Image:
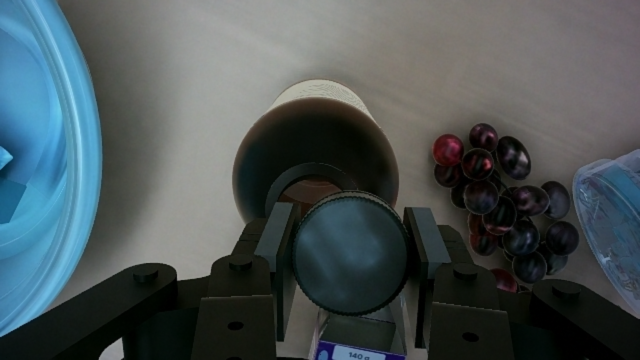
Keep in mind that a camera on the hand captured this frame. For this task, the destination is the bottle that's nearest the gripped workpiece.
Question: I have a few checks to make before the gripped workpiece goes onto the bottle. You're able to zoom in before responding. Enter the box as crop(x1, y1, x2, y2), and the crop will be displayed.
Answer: crop(170, 50, 480, 360)
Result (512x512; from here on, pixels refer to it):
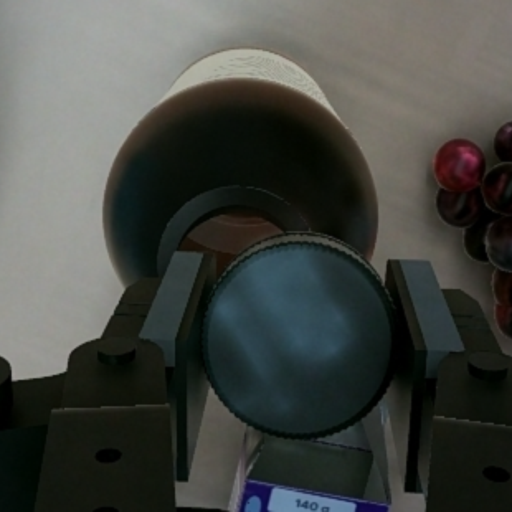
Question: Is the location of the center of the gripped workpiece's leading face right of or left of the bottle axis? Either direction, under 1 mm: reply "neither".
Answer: right
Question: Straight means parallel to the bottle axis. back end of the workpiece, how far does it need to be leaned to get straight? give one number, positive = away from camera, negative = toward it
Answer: +12°
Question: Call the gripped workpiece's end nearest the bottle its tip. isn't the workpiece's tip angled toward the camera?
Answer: no
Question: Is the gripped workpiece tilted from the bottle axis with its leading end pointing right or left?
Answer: right
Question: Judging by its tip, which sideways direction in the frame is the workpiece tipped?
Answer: Right
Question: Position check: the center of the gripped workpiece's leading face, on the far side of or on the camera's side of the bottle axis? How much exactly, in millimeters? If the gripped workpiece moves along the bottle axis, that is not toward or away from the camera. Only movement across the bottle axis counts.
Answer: far side, 0.7 mm
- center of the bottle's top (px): (237, 265)
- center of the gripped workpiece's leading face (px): (299, 323)
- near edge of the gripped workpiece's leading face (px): (296, 231)
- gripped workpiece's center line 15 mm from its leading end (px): (299, 339)
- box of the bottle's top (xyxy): [157, 187, 317, 340]
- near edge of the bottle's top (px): (234, 186)
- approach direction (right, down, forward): [0.01, -0.25, 0.97]
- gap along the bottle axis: 30.9 mm
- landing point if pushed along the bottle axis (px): (291, 266)
